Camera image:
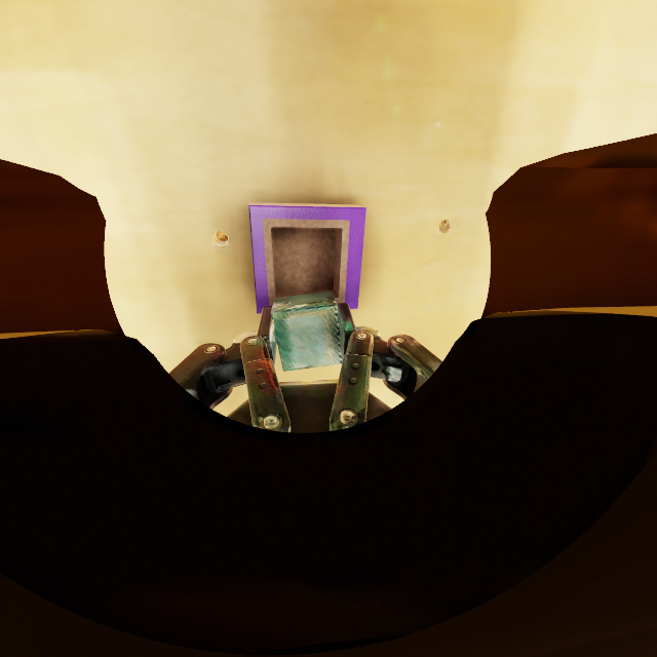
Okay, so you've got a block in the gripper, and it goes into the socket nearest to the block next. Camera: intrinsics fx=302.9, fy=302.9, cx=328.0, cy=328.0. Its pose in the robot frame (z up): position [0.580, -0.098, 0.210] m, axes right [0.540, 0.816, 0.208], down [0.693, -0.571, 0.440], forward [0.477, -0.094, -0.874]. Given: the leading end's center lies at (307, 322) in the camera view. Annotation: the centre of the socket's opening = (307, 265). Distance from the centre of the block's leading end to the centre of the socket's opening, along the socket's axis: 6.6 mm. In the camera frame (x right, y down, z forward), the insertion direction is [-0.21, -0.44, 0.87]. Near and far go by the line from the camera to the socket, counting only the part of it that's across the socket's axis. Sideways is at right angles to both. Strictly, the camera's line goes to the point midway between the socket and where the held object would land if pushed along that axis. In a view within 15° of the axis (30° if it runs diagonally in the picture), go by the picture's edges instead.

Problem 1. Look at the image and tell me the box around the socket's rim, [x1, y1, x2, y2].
[271, 227, 342, 300]

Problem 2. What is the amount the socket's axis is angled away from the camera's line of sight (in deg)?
16.8

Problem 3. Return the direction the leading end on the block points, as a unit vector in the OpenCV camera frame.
[-0.08, -0.42, 0.90]

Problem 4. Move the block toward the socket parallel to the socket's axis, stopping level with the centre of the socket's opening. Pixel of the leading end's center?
(306, 318)

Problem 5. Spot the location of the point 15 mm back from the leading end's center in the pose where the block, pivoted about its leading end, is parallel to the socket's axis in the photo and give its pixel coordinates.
(311, 332)

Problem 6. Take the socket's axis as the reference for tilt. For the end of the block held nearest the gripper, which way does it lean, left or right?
left

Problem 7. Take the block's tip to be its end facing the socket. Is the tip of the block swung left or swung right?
It's swung right.

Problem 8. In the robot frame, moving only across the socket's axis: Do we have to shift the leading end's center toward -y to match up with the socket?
No

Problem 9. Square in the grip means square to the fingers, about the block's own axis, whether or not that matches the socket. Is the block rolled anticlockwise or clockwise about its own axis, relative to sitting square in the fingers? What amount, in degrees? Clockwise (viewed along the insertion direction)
5.7° anticlockwise

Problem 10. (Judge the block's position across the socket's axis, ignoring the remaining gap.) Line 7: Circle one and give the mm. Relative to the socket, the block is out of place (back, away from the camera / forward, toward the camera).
Back, away from the camera, 34 mm

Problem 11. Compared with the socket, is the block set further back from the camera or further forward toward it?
Further back

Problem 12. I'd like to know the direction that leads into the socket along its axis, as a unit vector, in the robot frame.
[0.00, 0.00, -1.00]

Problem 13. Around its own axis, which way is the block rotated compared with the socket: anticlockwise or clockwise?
Anticlockwise

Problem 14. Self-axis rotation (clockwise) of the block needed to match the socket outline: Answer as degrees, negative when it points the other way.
7.6

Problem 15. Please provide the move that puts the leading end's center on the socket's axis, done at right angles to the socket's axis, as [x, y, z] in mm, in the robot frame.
[-29.7, 22.1, 0.0]

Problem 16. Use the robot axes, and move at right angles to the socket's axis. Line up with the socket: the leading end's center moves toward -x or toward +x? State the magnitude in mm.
30 mm -x

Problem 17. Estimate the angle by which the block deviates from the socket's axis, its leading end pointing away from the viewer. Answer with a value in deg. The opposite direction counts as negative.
4.4

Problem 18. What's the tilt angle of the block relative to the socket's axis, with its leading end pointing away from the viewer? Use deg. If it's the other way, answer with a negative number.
4.4

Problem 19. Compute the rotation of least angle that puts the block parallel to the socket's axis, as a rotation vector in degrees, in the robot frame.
[-5, 6, 0]
